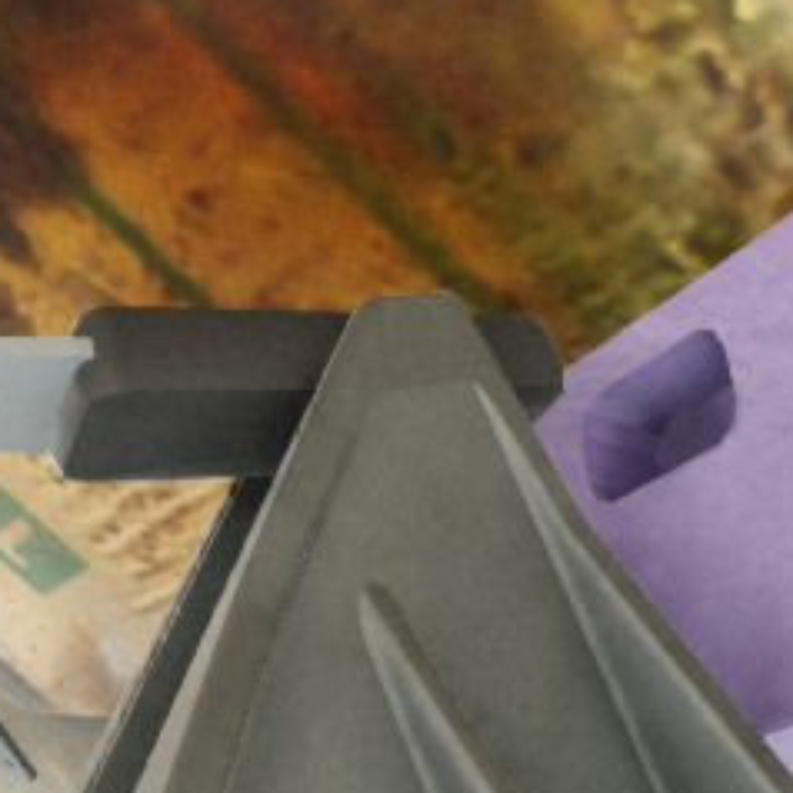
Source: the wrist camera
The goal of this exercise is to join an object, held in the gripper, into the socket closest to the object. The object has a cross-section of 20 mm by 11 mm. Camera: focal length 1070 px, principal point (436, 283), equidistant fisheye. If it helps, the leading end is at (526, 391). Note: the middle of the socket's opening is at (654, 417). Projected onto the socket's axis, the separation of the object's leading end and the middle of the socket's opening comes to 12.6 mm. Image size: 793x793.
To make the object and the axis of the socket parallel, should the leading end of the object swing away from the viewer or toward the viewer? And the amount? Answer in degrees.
Toward, 3°
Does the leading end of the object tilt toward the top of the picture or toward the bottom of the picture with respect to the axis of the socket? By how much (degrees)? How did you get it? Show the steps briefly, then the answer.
Leading end at (526, 391)
50 mm back along its center line: (117, 398)
If it were straight, that would be at (139, 253)
The difference has a component of 143.1 px toward the bottom of the picture
At about 10.21 px/mm, that's 143.1 / 10.21 = 14.0 mm
Its back end leans asin(14.0 / 50) = 16° that way, so its leading end points toward the top of the picture
Final answer: Up, 16°
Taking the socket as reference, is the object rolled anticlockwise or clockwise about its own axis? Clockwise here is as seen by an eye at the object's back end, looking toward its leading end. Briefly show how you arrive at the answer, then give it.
Across its leading end, its midline runs from (513, 357) to (540, 426)
Matched to the socket, that would run from (514, 355) to (538, 427)
So it's rolled about 4° anticlockwise
Final answer: Anticlockwise
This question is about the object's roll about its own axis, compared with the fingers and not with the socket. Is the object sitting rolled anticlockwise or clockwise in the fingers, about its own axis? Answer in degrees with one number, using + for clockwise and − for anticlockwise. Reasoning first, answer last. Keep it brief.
Across its leading end, its midline runs from (513, 357) to (540, 426)
Square in the fingers, that would run from (515, 355) to (538, 428)
So it's rolled about 6° anticlockwise
Final answer: -6
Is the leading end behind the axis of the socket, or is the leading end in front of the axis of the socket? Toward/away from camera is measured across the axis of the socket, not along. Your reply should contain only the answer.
Behind
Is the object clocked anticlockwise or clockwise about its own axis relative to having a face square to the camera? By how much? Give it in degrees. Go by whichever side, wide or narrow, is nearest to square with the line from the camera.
Anticlockwise, 30°
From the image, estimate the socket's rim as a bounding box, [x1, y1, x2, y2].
[582, 329, 734, 502]
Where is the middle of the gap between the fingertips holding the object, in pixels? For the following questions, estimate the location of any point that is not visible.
(353, 352)
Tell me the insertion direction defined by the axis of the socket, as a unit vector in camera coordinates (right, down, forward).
[0.80, 0.32, 0.51]
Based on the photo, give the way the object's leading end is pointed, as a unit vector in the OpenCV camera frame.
[0.84, 0.04, 0.55]
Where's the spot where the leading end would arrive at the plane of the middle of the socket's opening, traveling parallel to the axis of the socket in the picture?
(600, 416)
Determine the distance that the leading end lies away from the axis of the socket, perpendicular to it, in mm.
9.5 mm
